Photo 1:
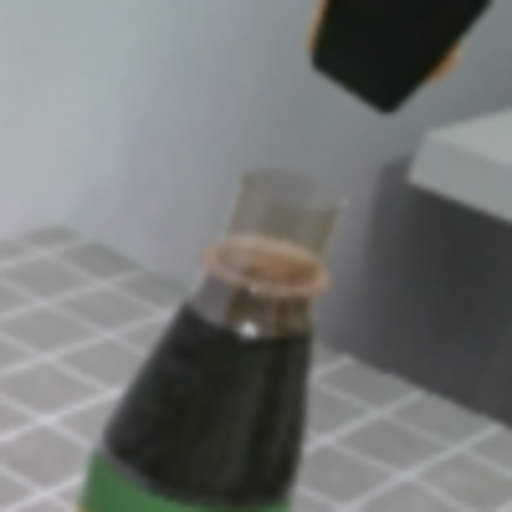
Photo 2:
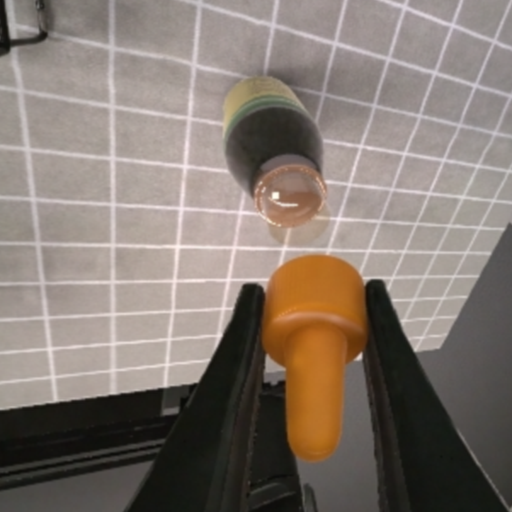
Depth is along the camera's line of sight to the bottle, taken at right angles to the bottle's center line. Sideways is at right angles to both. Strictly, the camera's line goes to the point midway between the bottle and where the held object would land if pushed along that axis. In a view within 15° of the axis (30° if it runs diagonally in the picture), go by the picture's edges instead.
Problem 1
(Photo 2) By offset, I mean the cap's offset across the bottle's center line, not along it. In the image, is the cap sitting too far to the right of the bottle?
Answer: No
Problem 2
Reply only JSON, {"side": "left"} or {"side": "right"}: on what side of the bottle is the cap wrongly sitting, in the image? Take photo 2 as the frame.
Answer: {"side": "left"}
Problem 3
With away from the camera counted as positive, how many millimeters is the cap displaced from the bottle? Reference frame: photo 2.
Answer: 7.4 mm
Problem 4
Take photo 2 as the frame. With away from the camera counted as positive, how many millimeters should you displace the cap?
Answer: -7.4 mm
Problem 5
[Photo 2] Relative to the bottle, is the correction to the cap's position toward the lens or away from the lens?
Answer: Toward the lens
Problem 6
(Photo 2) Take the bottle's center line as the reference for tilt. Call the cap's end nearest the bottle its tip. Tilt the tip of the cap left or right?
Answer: Left
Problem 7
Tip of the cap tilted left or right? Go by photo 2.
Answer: Right
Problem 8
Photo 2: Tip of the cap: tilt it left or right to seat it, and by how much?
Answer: Left by 14°
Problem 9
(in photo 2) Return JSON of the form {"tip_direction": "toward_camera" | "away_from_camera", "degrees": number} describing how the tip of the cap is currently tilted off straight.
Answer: {"tip_direction": "away_from_camera", "degrees": 4}
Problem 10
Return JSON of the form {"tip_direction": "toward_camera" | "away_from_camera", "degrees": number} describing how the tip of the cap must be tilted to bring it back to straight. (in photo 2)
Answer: {"tip_direction": "toward_camera", "degrees": 4}
